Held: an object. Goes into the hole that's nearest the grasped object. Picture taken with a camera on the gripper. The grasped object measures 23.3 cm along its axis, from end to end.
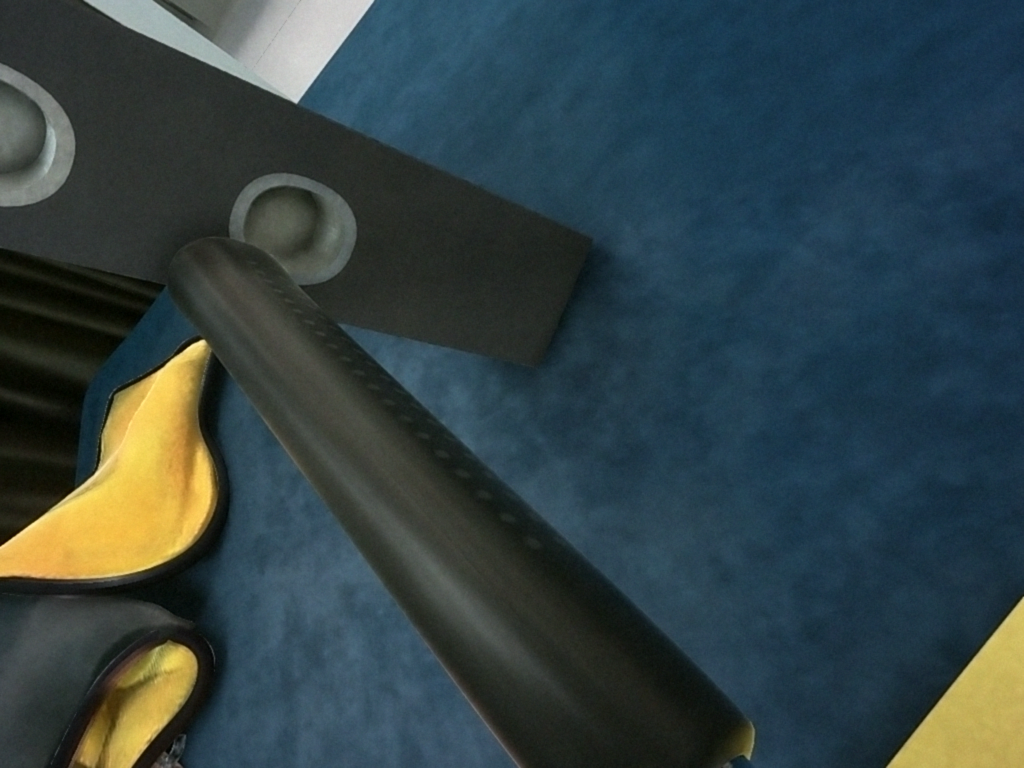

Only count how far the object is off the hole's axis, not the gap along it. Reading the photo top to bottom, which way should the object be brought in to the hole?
Toward the top

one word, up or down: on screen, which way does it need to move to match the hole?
up

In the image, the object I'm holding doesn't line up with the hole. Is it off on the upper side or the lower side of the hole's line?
lower

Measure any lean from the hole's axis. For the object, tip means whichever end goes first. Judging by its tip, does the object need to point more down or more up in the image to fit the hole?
down

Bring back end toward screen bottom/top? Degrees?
Toward screen top, 4.1°

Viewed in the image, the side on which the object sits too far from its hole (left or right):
Left
